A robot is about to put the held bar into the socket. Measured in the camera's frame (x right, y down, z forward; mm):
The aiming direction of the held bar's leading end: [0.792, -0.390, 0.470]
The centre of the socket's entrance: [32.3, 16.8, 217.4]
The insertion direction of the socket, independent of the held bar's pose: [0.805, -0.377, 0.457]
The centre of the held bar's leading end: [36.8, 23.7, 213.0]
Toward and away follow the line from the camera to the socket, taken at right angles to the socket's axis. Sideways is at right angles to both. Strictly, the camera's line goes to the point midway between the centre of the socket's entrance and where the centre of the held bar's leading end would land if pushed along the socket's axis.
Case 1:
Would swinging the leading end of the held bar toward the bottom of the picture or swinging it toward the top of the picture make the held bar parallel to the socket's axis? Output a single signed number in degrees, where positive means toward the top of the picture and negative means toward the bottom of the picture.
-1
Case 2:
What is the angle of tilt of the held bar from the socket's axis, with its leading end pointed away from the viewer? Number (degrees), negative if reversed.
1
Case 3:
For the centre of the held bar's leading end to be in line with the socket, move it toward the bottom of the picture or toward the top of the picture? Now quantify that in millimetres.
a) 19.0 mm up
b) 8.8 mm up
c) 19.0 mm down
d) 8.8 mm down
b
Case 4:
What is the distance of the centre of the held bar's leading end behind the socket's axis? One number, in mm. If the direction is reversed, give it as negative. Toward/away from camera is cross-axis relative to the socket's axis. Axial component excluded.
-2.9
